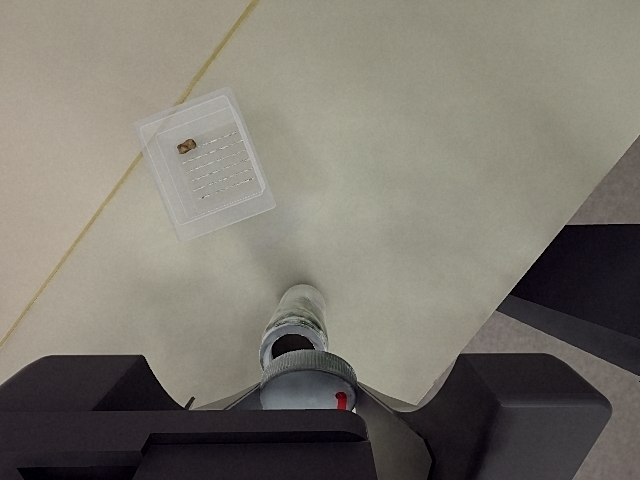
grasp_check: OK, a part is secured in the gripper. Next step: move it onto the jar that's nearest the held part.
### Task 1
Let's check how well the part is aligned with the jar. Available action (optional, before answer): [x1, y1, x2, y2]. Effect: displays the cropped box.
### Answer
[220, 290, 410, 480]
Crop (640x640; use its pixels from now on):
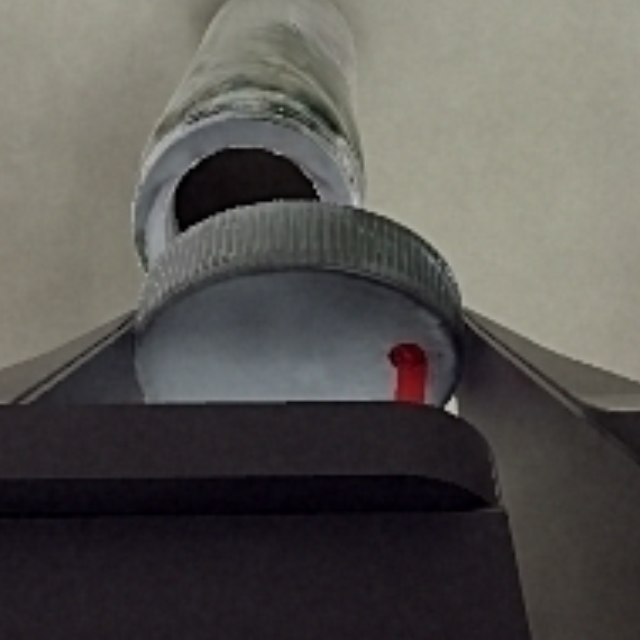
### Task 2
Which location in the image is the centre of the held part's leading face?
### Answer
(301, 305)
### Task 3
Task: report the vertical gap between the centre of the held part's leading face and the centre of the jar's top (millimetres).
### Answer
28.1
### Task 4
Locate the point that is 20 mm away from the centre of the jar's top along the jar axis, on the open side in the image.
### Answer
(233, 285)
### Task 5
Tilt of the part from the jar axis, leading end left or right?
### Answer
left
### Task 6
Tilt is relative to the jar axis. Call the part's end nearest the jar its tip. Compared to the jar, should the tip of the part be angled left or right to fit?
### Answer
Right.
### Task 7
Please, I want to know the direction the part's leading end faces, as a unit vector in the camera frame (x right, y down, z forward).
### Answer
[0.00, -0.46, 0.89]
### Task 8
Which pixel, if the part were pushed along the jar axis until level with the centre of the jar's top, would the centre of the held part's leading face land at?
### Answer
(306, 220)
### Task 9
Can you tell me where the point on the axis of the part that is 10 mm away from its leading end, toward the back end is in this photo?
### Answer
(299, 367)
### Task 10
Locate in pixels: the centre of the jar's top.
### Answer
(245, 227)
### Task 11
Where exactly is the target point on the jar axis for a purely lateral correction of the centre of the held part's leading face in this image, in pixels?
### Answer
(228, 314)
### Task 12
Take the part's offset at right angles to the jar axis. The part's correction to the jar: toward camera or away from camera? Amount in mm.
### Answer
Away from camera, 2.9 mm.
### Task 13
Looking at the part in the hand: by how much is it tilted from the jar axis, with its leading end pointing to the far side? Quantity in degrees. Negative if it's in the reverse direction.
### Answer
-25
